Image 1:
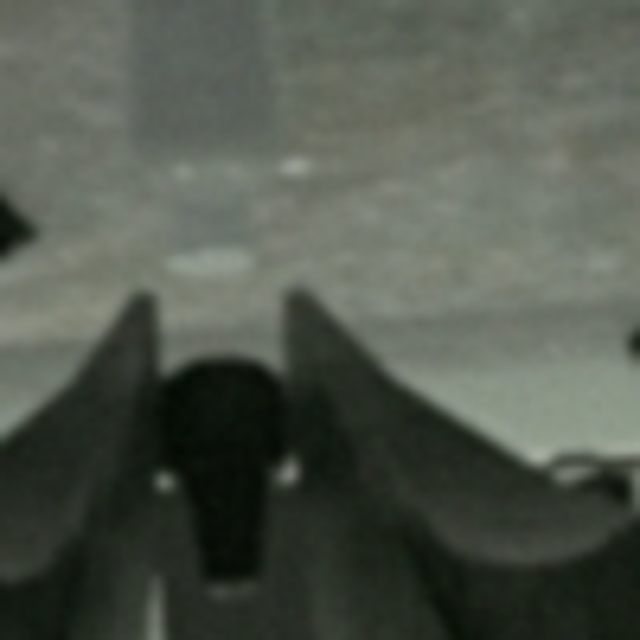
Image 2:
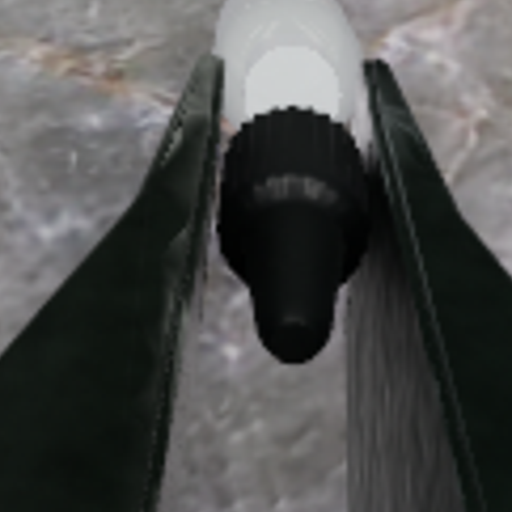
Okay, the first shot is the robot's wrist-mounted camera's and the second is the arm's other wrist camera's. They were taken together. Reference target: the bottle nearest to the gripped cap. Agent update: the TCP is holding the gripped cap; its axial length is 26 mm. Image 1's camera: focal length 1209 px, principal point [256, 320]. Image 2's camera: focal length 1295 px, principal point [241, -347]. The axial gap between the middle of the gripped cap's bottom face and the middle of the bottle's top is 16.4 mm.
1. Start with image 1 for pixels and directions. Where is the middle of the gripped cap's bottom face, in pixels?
[220, 386]

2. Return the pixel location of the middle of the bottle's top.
[212, 264]

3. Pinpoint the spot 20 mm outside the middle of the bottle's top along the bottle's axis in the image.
[220, 420]

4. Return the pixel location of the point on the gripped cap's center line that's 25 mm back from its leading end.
[232, 584]

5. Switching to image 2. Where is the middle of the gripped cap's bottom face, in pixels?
[292, 168]

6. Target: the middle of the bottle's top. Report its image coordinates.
[292, 95]

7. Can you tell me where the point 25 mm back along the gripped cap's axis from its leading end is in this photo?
[294, 339]

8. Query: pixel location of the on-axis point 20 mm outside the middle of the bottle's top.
[299, 136]

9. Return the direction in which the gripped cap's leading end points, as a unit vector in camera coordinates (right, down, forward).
[0.03, -0.22, 0.98]

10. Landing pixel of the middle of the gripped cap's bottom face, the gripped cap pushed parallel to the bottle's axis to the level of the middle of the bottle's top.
[287, 131]

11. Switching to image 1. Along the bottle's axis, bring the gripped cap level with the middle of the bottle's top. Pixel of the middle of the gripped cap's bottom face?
[213, 255]

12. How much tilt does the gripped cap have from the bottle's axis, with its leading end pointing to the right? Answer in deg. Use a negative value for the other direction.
0

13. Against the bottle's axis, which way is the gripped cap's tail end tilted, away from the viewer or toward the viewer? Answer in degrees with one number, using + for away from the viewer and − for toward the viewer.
-20

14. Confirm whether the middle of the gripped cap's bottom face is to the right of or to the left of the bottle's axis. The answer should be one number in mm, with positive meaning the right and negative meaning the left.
0.2

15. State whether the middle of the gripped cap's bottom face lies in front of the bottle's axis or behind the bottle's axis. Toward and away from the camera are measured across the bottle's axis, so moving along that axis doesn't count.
In front

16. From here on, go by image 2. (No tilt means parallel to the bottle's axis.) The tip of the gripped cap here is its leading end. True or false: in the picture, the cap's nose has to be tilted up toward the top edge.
False

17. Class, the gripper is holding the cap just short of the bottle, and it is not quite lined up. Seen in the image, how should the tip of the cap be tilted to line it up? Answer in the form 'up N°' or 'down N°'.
down 20°
